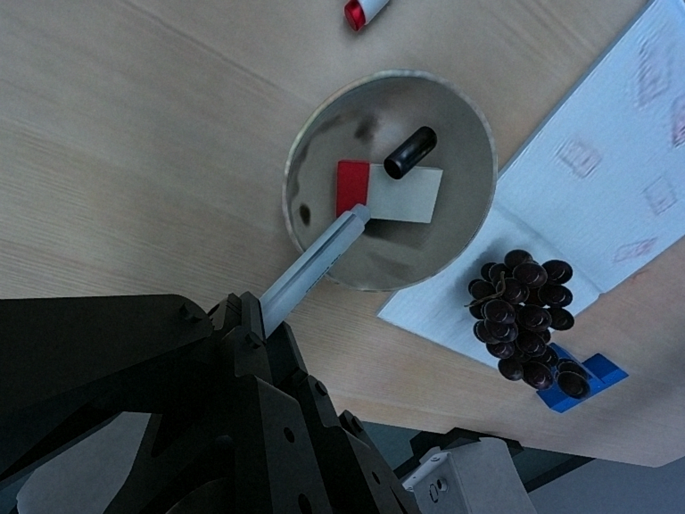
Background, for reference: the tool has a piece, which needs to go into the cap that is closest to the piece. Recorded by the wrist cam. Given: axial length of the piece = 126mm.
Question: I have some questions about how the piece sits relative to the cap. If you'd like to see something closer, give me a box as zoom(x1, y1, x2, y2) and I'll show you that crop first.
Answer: zoom(280, 120, 420, 260)
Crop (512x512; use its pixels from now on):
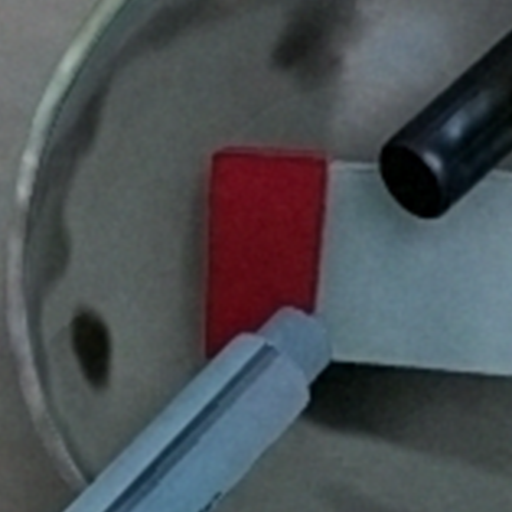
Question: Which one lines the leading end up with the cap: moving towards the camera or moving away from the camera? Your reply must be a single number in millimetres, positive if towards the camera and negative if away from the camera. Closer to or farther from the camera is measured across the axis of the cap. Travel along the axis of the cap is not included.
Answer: 1.0
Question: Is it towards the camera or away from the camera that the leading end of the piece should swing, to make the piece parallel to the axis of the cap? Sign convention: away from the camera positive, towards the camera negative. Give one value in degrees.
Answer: -12
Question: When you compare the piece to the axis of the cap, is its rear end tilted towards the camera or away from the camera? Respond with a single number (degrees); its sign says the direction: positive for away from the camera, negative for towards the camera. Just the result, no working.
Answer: -12
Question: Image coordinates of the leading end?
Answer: (323, 315)
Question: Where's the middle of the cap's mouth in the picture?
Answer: (409, 183)
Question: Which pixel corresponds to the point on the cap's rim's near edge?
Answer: (426, 166)
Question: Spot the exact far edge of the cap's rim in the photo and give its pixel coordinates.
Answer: (394, 198)
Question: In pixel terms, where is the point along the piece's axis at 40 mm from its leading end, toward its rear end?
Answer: (156, 493)
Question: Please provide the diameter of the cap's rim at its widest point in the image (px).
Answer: 80 px
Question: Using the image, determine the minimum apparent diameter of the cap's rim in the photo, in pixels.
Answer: 44 px
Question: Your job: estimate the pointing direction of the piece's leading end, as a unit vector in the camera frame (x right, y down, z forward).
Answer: [0.63, -0.71, 0.32]
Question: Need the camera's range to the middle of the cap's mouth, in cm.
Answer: 14.1 cm
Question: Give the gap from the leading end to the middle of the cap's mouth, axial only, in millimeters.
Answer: 25.0 mm
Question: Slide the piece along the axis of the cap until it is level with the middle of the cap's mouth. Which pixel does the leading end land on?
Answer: (432, 215)
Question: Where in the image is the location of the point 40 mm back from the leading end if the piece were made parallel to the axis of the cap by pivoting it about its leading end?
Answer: (137, 487)
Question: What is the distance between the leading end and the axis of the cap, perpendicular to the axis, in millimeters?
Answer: 6.3 mm
